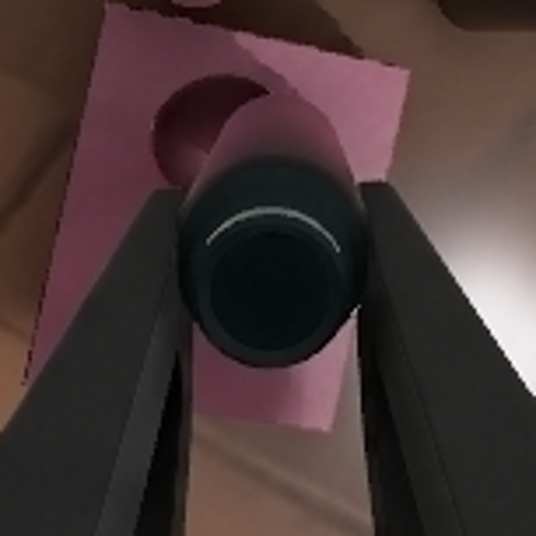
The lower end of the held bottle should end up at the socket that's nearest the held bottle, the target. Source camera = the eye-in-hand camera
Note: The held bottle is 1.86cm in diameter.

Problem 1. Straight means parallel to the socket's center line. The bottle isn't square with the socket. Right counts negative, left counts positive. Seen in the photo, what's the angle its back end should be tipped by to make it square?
-6°

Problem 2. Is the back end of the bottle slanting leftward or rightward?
It slants leftward.

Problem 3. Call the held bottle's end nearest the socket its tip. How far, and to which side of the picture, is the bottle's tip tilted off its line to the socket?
6° to the right

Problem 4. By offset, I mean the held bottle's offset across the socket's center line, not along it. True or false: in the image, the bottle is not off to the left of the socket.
True

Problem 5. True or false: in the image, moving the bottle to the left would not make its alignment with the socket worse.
True

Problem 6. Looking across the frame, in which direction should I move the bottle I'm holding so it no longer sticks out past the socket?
To the left.

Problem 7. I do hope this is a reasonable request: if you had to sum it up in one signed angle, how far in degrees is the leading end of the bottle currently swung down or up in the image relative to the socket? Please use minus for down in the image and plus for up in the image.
+2°

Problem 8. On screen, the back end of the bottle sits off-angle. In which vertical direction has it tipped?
Down

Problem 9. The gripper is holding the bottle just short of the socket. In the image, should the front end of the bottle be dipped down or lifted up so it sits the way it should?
down
